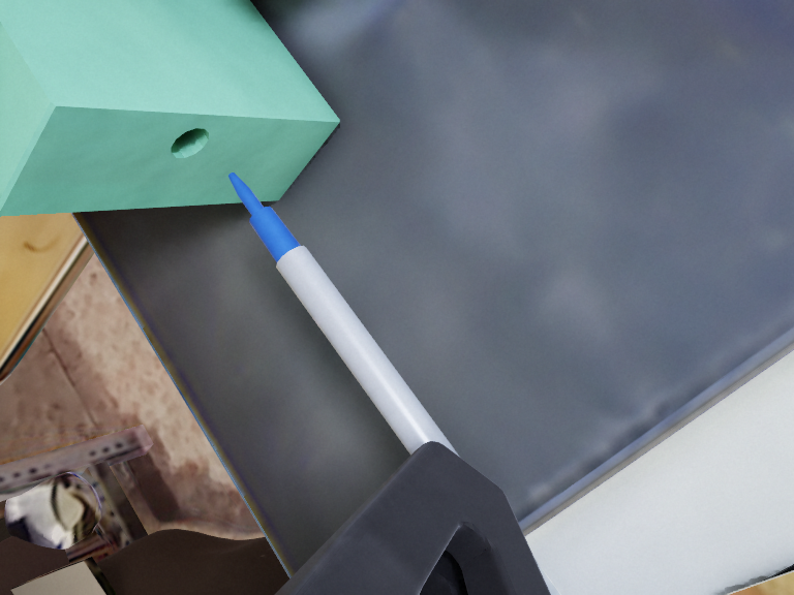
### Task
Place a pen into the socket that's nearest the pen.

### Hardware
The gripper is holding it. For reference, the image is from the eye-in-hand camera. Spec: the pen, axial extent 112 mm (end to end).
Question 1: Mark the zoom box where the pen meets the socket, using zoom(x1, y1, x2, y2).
zoom(0, 10, 320, 330)
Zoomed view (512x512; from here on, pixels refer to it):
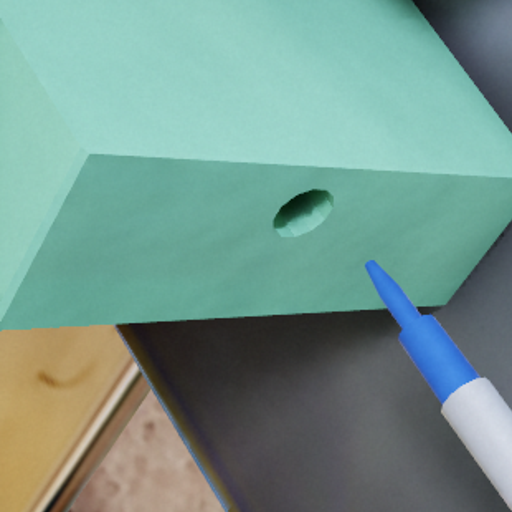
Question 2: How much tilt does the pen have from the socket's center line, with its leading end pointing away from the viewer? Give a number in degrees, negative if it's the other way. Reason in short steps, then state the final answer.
If it were straight, the pen would be seen about 61° from end-on
It's seen about 62° from end-on
Its tail end leans 62 - 61 = 1° away from the viewer, so its leading end points toward the viewer
Answer: -1
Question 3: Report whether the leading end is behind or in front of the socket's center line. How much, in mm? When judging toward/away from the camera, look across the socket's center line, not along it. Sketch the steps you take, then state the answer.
Leading end at [369, 263], socket at [303, 213]
Gap along the axis ≈ 10.3 mm
Pushed straight in, it lands at [319, 191]
Its miss has a component of 10.1 px toward the viewer
Scale that way ≈ 5.22 px/mm
Offset = 10.1 / 5.22 = 1.9 mm
Answer: 1.9 mm in front
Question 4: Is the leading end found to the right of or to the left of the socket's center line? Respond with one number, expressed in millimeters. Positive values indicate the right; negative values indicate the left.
2.7
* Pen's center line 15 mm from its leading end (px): [449, 373]
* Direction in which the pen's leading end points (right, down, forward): [-0.58, -0.77, 0.25]
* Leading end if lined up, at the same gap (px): [352, 285]
